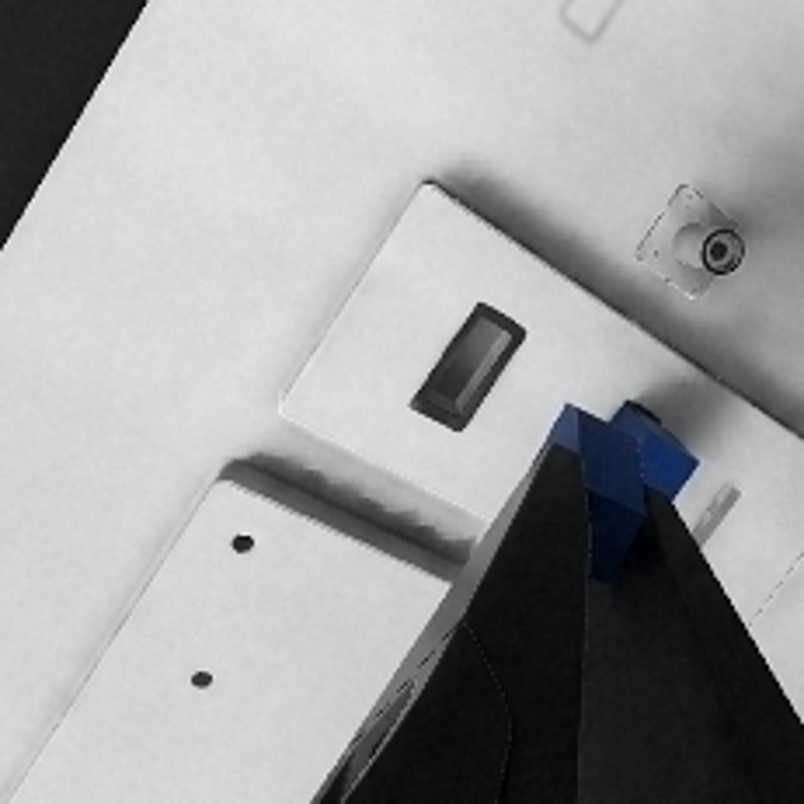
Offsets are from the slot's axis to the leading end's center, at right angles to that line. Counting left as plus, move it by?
7.8 mm

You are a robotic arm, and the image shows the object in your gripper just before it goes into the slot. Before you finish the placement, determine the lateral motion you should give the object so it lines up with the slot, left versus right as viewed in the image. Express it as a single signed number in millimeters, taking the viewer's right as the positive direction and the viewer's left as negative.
-7.8 mm

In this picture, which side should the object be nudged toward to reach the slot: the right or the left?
It should be nudged toward the left.

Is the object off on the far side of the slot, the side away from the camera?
Yes

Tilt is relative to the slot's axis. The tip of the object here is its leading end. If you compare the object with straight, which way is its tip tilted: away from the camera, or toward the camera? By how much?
Away from the camera, 4 degrees

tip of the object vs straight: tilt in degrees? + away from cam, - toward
+4°

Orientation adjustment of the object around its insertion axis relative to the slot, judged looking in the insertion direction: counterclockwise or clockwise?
clockwise

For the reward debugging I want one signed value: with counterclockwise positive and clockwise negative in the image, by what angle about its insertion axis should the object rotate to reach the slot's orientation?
-5°
